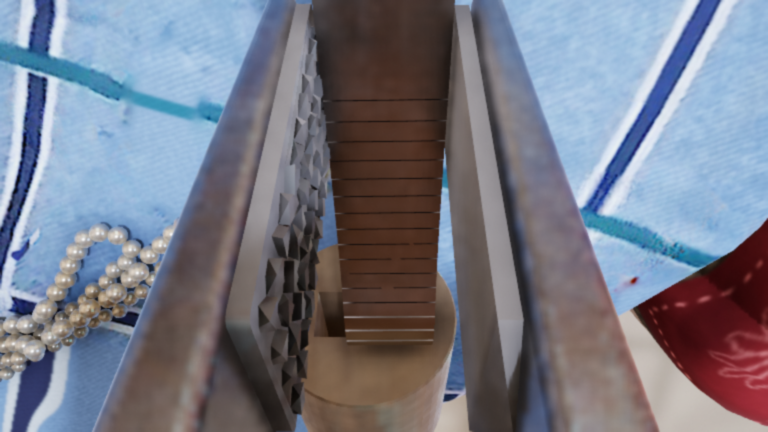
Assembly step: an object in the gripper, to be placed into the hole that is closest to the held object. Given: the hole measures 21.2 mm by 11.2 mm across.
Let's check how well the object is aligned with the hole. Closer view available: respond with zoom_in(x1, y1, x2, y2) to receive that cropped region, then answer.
zoom_in(180, 20, 560, 400)
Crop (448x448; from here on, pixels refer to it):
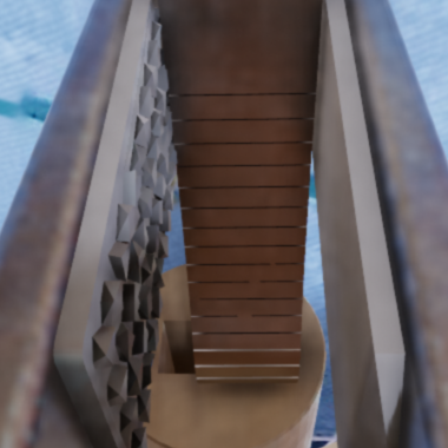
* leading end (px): [247, 377]
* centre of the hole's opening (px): [216, 346]
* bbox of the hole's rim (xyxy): [157, 320, 272, 374]
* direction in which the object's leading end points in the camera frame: [0.02, 0.78, 0.63]
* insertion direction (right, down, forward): [0.02, 0.61, 0.79]

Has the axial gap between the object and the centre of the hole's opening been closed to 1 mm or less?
yes
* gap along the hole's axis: 0.1 mm
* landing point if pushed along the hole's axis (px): [247, 377]

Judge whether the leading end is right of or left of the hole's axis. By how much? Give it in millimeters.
right, 5.5 mm

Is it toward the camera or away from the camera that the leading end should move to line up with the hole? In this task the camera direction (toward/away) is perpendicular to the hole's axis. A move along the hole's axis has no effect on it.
away

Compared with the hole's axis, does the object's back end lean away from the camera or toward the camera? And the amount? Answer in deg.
away, 13 degrees

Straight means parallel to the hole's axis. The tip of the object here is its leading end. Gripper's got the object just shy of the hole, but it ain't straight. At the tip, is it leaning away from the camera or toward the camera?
Toward

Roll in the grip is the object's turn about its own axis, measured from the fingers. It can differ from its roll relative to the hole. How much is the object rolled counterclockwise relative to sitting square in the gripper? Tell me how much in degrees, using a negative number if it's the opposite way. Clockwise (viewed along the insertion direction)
1

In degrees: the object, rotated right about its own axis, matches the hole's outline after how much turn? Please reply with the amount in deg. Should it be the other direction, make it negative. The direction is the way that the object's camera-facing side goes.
-1

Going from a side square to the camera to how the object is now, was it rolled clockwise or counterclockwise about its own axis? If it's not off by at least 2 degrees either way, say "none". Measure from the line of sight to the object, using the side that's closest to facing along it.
none

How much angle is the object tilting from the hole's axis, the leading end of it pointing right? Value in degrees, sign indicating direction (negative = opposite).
-1

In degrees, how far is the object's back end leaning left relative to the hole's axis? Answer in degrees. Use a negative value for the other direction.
-1
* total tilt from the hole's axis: 13 degrees
